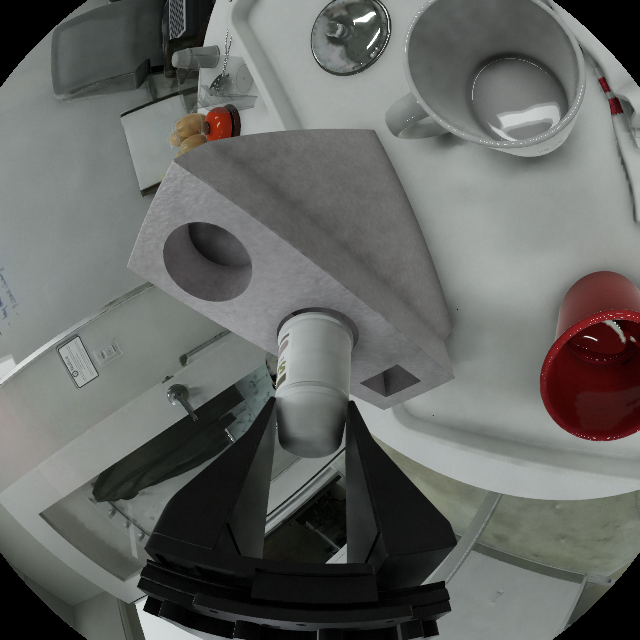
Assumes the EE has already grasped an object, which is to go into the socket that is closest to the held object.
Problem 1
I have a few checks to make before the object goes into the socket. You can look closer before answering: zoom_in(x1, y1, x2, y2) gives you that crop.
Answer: zoom_in(180, 240, 430, 490)
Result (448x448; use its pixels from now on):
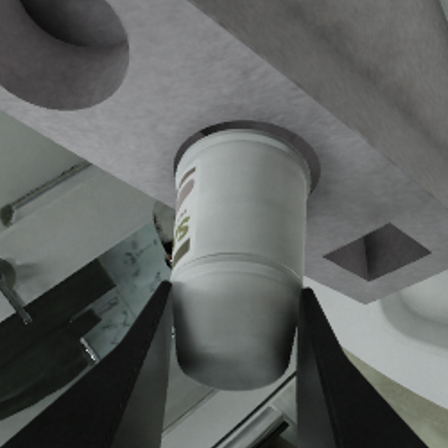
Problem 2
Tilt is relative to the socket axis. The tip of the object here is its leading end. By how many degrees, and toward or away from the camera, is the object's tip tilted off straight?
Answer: 7 degrees, away from the camera.
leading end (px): [243, 181]
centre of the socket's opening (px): [246, 174]
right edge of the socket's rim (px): [319, 177]
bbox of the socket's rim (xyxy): [173, 120, 320, 216]
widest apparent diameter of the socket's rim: 147 px
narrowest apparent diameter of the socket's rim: 96 px
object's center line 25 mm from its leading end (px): [240, 237]
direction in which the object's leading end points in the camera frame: [0.02, -0.63, 0.78]
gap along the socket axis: 3.3 mm
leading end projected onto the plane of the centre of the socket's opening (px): [243, 174]
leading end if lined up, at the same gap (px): [246, 181]
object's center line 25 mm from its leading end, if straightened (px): [240, 243]
